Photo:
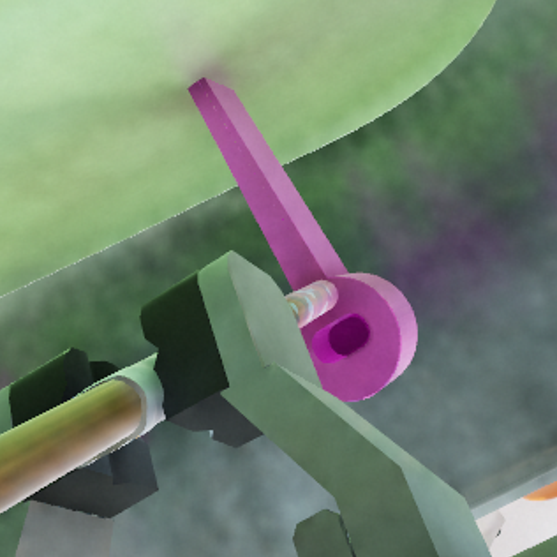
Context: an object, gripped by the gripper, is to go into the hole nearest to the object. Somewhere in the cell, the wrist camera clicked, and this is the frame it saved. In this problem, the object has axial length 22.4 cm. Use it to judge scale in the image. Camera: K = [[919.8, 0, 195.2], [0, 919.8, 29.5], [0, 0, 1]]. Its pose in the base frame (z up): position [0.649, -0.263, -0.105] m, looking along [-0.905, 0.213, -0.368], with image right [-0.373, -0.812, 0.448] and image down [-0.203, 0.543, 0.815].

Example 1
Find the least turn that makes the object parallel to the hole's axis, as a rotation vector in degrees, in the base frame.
[0, 4, 0]
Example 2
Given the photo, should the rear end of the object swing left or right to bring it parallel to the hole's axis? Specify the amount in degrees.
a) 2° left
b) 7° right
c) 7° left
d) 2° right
a
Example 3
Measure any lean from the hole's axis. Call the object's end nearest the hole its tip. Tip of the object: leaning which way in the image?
Left
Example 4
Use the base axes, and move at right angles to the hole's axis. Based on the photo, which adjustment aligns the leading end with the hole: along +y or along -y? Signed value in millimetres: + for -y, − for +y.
1.5
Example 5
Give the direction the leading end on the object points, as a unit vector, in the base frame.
[-1.00, 0.01, -0.07]
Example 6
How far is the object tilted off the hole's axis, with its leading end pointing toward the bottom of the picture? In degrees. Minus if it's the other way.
-3
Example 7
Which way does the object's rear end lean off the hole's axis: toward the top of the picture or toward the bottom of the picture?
down
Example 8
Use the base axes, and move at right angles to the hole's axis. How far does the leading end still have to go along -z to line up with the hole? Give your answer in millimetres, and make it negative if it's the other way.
-10.2
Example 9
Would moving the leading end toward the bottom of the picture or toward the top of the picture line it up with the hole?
down
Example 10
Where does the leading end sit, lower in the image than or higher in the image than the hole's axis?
higher
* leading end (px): x=312, y=301
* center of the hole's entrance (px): x=340, y=338
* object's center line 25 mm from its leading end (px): x=286, y=316
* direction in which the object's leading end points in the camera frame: [0.34, 0.15, 0.93]
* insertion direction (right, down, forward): [0.37, 0.20, 0.91]
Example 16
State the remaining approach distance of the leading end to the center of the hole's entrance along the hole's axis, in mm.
Unclear when looking along the axis: about 0 to 9 mm. A side view would settle it.
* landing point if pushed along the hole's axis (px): x=313, y=301
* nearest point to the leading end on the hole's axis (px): x=339, y=339
